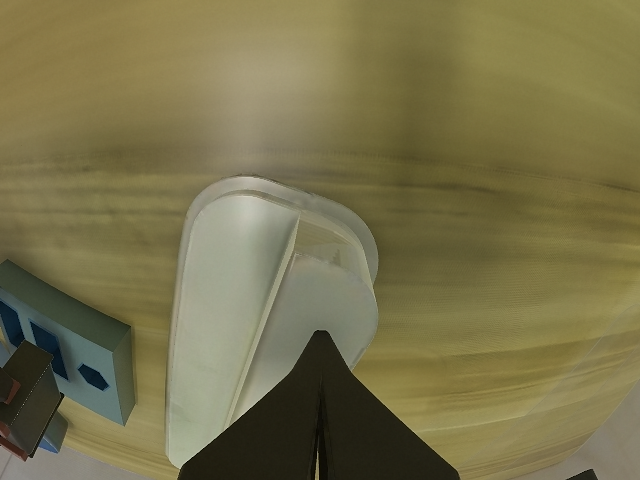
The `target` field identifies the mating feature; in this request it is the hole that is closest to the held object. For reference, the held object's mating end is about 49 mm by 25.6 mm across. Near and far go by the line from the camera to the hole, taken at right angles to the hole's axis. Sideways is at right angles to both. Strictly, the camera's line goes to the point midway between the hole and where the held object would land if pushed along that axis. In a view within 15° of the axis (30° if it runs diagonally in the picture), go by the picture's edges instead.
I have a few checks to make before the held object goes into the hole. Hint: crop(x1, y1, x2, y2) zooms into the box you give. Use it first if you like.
crop(0, 280, 180, 460)
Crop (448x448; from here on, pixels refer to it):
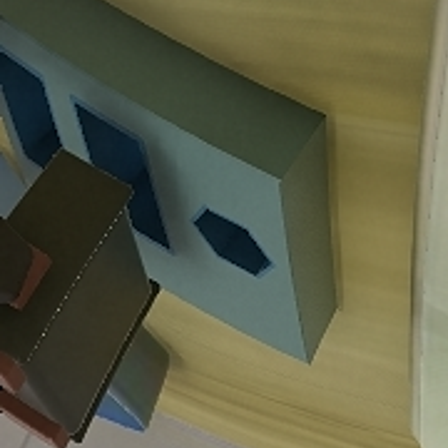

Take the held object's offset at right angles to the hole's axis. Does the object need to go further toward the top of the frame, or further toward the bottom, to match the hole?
Further toward the top

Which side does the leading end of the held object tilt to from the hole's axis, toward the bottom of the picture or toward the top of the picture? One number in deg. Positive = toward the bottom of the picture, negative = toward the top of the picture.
-3

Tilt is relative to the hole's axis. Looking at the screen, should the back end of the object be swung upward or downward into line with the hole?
upward

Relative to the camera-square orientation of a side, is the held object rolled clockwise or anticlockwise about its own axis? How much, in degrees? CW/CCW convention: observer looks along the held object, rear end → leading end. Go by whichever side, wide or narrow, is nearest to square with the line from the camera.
Anticlockwise, 29 degrees

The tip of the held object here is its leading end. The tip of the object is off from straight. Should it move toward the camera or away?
toward

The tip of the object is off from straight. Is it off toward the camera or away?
away

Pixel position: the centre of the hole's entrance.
[122, 181]

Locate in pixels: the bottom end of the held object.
[114, 219]

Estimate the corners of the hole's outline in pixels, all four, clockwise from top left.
[73, 101], [141, 143], [171, 251], [108, 212]

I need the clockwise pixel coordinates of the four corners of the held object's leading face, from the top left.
[64, 143], [134, 183], [163, 285], [98, 249]

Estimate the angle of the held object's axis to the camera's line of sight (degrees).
66 degrees

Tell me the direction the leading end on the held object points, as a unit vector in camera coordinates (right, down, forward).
[-0.06, -0.43, 0.90]

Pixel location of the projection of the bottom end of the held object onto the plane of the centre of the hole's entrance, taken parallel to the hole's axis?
[136, 191]
